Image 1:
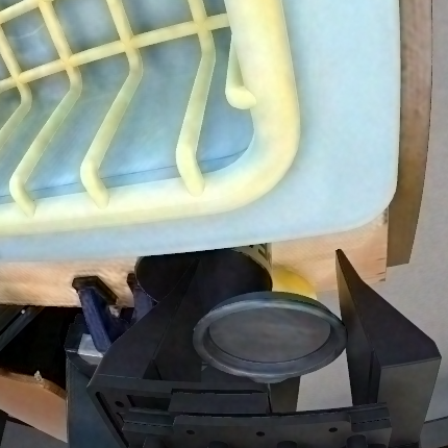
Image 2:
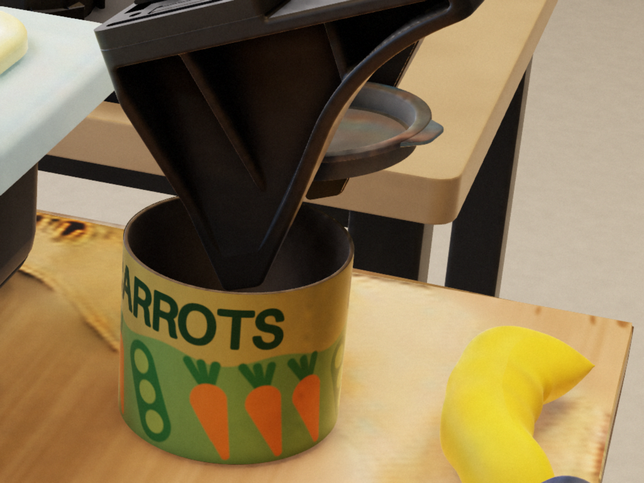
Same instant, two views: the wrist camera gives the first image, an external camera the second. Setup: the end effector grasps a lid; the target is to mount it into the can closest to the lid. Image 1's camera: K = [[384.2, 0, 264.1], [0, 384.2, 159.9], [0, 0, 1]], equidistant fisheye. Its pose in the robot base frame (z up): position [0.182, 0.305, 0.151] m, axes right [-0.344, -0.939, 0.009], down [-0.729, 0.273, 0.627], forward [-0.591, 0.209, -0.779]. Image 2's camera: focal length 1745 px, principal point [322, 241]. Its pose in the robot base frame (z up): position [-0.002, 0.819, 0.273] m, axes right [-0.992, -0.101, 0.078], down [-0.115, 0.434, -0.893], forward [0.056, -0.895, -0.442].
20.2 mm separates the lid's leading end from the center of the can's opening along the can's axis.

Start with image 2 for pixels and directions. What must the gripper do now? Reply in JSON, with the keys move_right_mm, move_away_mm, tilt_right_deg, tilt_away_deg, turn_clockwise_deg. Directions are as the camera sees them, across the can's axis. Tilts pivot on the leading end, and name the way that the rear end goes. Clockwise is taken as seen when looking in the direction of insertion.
{"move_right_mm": -19.6, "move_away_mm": -24.8, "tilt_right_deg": 7, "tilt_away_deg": -3, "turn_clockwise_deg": 0}
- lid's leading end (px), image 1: [269, 330]
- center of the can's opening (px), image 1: [202, 284]
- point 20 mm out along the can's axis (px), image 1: [198, 322]
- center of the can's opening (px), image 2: [239, 239]
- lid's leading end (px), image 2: [315, 144]
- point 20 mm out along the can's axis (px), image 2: [243, 174]
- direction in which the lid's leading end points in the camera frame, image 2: [0.04, 0.91, 0.40]
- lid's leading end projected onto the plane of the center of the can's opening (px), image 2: [310, 207]
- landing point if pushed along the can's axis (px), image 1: [269, 293]
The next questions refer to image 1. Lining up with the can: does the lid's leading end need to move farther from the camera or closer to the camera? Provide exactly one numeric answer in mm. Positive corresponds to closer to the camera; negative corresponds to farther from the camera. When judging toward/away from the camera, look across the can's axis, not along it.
+4.5
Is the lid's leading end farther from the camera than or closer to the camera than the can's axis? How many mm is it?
farther, 4.5 mm
